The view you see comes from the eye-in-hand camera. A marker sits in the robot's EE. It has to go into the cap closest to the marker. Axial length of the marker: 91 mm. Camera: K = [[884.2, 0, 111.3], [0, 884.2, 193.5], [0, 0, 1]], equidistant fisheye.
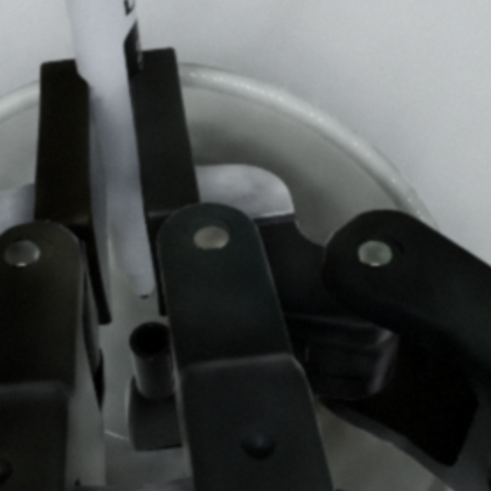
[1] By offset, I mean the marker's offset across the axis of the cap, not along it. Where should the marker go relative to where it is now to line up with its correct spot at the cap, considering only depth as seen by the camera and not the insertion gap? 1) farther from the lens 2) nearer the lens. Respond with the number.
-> 1

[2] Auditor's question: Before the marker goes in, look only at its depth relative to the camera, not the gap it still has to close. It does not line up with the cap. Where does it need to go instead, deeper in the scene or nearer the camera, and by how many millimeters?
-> Deeper in the scene, 1.7 mm

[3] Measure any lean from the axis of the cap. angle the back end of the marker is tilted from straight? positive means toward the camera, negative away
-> +4°
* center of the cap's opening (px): (151, 339)
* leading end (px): (145, 298)
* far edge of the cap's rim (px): (149, 326)
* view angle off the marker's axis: 33°
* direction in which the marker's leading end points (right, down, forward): [0.11, 0.64, 0.76]
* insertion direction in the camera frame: [0.12, 0.68, 0.72]
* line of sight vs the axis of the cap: 34°
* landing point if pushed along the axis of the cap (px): (152, 346)
